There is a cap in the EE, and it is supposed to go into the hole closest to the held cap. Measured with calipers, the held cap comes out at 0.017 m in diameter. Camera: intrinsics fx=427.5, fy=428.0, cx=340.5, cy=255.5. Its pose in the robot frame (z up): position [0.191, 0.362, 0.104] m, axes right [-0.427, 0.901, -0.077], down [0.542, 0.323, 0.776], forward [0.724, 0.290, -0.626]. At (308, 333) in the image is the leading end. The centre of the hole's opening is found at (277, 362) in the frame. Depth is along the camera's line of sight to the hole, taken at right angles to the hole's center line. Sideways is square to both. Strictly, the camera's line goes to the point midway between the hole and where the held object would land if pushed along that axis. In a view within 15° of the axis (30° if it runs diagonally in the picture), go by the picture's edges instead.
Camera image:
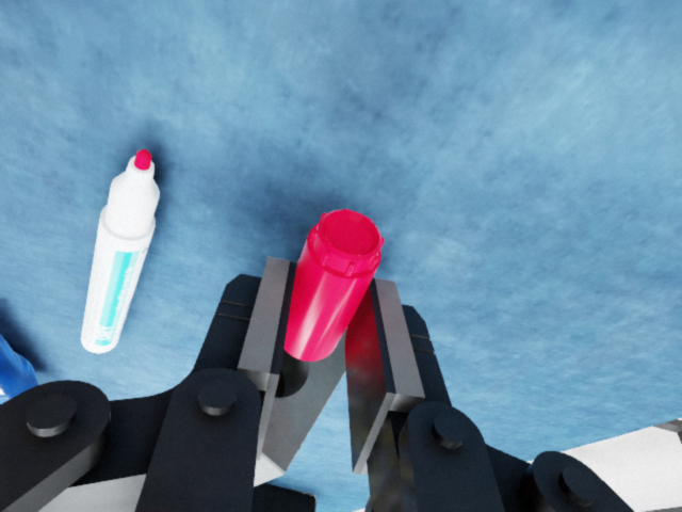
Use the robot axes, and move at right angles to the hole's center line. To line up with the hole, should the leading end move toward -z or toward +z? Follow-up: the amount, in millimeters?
+z, 2 mm
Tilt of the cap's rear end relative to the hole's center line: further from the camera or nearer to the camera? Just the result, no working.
nearer
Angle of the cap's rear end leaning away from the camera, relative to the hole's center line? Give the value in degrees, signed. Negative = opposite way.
-8
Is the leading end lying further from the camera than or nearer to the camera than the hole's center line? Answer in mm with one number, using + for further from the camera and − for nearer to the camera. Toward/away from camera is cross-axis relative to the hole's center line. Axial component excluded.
2
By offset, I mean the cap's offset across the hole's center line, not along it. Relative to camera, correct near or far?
Near
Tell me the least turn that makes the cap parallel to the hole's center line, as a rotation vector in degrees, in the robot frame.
[0, 1, -15]
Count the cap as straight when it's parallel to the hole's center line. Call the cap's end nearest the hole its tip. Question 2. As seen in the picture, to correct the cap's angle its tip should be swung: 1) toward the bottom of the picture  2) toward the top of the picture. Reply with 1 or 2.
2
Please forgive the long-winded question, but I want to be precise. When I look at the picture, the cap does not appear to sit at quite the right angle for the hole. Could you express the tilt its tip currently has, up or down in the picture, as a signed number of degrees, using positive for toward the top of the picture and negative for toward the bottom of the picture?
-12°
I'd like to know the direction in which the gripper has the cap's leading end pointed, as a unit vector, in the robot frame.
[0.98, 0.18, 0.01]
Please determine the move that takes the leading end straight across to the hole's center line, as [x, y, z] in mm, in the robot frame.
[-0.1, -0.9, 1.6]
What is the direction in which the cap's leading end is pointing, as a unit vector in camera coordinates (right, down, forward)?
[-0.26, 0.60, 0.76]
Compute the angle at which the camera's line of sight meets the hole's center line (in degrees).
30°
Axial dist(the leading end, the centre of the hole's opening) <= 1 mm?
no
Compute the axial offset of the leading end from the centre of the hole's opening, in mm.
19 mm
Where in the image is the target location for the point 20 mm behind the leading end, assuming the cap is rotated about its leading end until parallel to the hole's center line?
(343, 301)
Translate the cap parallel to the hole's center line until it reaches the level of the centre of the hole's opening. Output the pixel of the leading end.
(280, 358)
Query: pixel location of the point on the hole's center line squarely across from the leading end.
(304, 337)
